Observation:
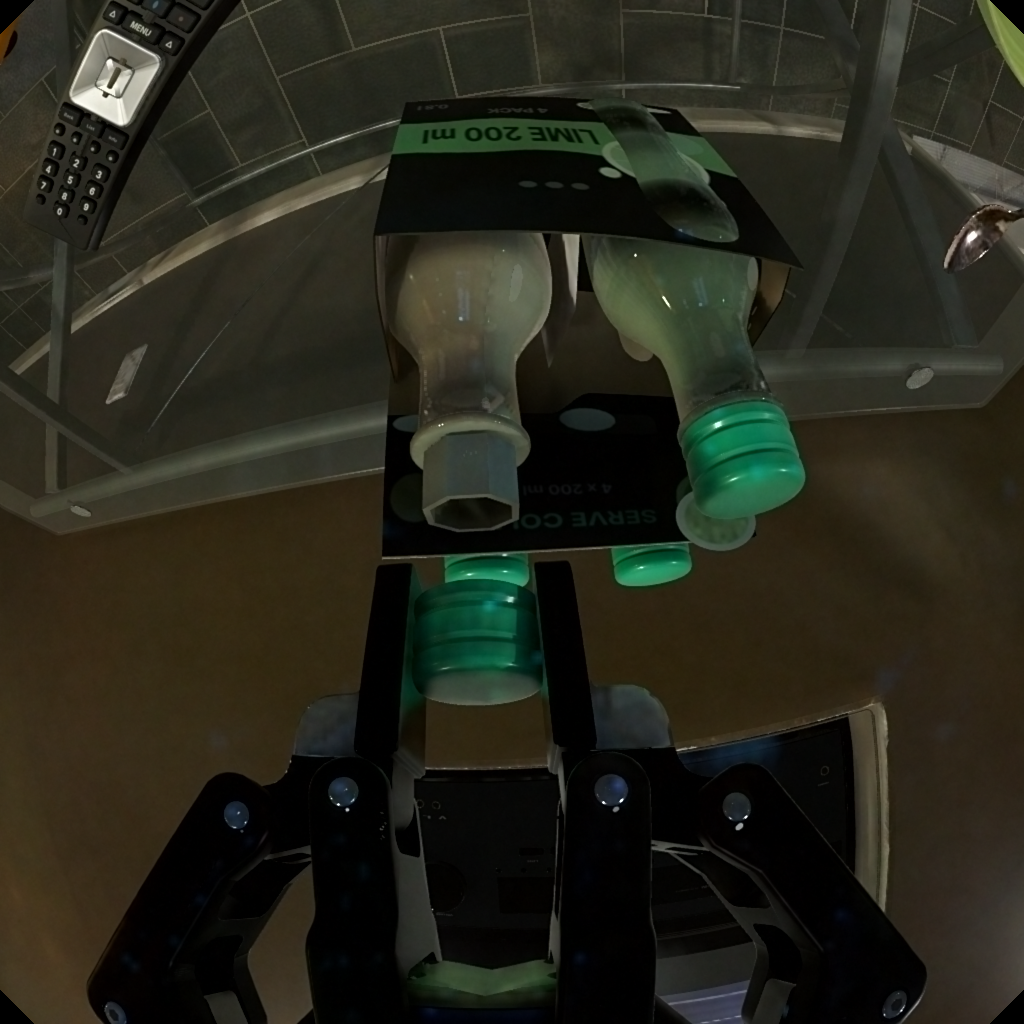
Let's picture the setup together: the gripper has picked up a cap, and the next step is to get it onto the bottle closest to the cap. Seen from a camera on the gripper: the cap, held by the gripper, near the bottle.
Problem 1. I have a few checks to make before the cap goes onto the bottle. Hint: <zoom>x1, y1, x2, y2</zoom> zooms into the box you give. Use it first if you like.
<zoom>310, 450, 660, 800</zoom>
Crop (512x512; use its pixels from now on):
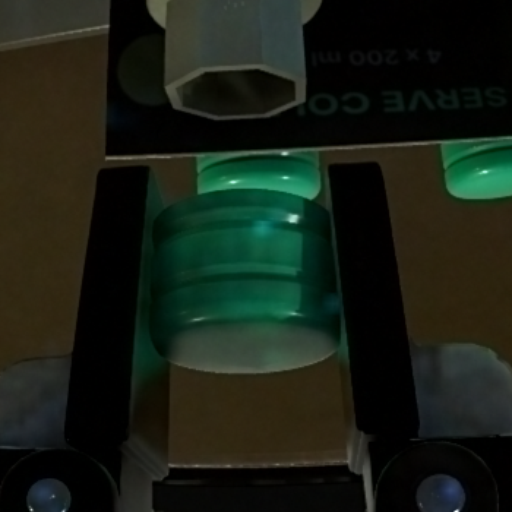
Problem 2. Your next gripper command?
Swing the cap's back end 2.1° right and 15.3° away from the camera, pivoting on its leading end. Shift the cap 3.8 mm toward the camera. Then guide it straight on.
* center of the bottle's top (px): (236, 94)
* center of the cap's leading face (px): (244, 232)
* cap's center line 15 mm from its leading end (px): (245, 336)
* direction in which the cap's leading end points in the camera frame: [-0.04, -0.79, 0.62]
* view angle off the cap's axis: 63.3°
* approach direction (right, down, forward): [-0.06, -0.92, 0.39]
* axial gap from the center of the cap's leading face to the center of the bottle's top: 19.0 mm
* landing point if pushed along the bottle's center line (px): (239, 104)
